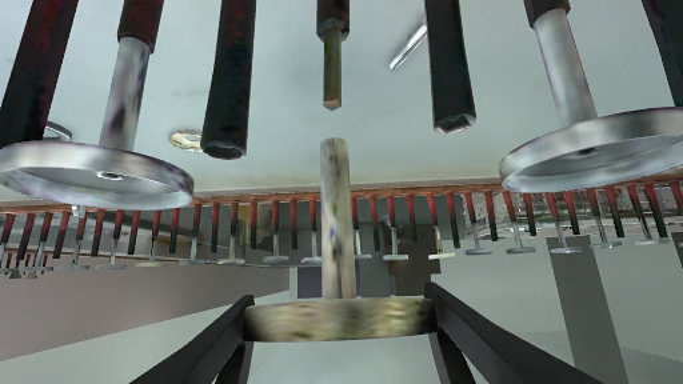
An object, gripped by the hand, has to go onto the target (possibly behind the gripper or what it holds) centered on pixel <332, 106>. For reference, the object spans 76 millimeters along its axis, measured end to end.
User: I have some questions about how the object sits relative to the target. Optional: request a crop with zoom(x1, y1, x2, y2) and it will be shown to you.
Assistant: zoom(250, 80, 400, 230)
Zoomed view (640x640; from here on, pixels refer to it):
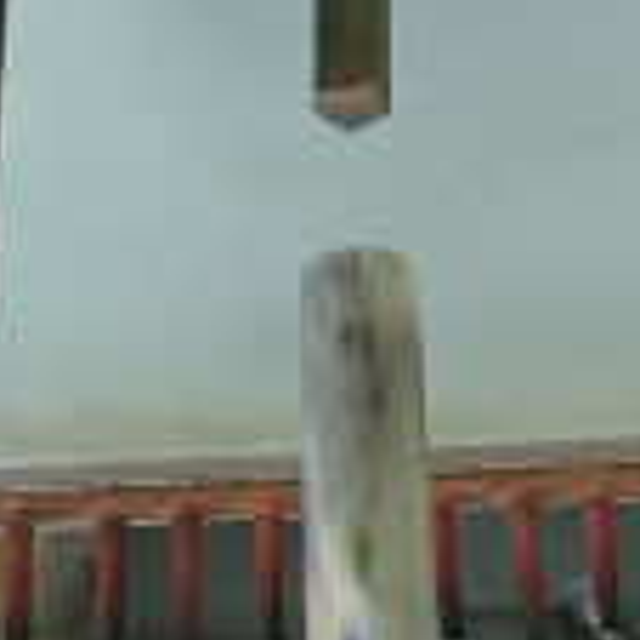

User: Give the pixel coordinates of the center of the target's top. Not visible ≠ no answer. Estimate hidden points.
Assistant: (352,111)

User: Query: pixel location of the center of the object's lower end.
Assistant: (359,280)

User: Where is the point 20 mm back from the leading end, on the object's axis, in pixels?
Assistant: (365,453)

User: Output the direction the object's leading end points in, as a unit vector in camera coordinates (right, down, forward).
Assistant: [-0.04, -0.92, 0.40]

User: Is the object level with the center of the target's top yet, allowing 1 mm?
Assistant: no

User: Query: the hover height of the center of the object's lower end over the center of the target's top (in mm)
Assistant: 15.4

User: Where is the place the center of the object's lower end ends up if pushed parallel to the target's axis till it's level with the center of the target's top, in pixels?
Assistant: (355,149)

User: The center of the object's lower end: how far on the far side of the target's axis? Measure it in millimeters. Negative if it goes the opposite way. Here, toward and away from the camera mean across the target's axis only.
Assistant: 7.4

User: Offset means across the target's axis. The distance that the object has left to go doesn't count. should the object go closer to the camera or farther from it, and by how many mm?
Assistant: closer to the camera, 7.4 mm

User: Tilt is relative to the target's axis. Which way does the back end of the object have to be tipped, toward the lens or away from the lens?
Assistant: Away from the lens

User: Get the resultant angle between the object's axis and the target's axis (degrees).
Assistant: 7
